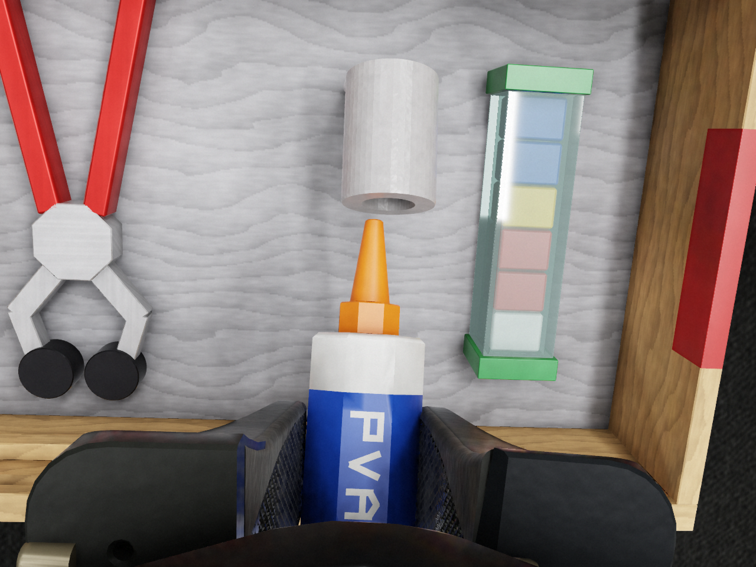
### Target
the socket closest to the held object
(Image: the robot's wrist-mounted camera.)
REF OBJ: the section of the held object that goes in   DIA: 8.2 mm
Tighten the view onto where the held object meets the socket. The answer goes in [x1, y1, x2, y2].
[290, 180, 480, 370]
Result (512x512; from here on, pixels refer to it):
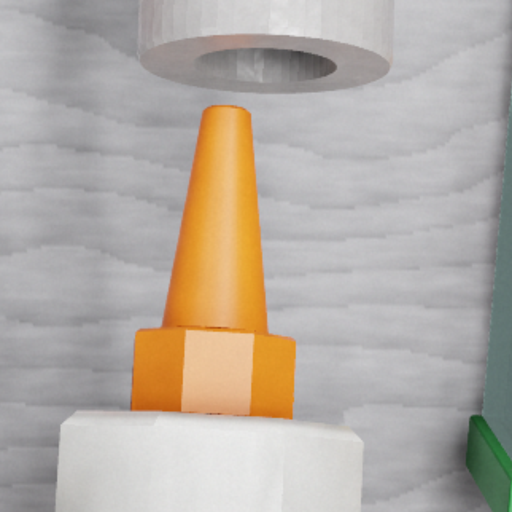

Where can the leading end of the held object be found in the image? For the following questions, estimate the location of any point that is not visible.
(226,109)

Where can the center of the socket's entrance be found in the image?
(264,65)

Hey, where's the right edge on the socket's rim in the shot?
(337,68)

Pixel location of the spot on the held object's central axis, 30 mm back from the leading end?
(207,470)

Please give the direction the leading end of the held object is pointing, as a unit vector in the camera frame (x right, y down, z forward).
[0.05, -0.99, 0.13]

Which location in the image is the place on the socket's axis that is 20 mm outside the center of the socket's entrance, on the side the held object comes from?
(257,306)

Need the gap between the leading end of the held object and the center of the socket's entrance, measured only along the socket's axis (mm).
3.4 mm

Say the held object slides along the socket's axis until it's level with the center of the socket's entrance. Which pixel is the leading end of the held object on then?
(228,68)

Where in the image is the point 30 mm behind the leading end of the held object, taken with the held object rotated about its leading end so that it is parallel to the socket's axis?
(214,470)

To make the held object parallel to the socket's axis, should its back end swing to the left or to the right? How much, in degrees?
Right, 1.2°

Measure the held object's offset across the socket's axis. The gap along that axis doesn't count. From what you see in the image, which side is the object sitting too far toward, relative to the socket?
The left

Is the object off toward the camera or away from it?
away

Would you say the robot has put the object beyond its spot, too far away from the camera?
Yes
